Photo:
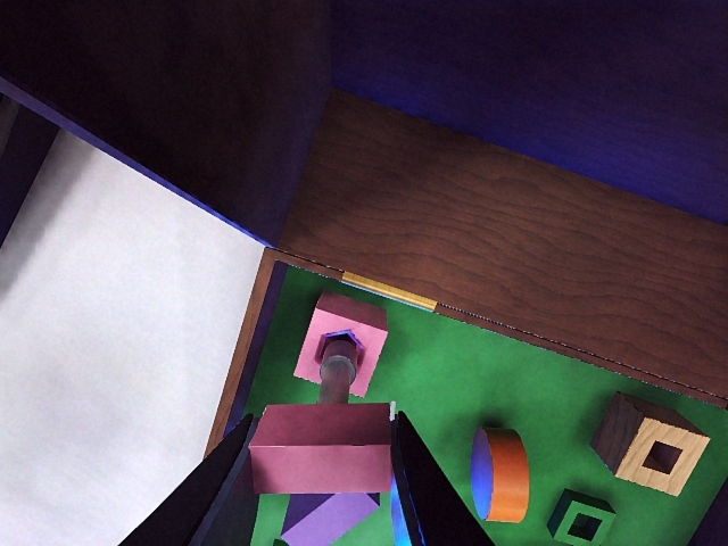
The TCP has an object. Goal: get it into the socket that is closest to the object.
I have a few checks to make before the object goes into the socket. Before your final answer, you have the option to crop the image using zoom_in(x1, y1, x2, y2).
zoom_in(270, 310, 390, 430)
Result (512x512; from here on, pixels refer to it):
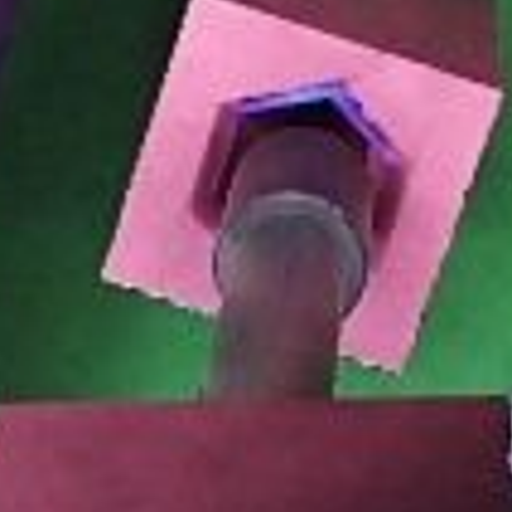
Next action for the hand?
It's lined up and straight, so slide it straight in.
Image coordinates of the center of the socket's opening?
(299,187)
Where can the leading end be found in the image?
(302,193)
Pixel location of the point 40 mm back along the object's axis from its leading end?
(258,452)
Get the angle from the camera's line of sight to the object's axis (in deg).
23 degrees
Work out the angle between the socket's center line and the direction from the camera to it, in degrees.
23 degrees
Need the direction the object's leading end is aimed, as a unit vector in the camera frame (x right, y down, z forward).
[0.02, -0.21, 0.98]
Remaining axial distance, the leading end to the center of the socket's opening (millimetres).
1 mm
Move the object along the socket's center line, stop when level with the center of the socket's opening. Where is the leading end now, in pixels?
(303,188)
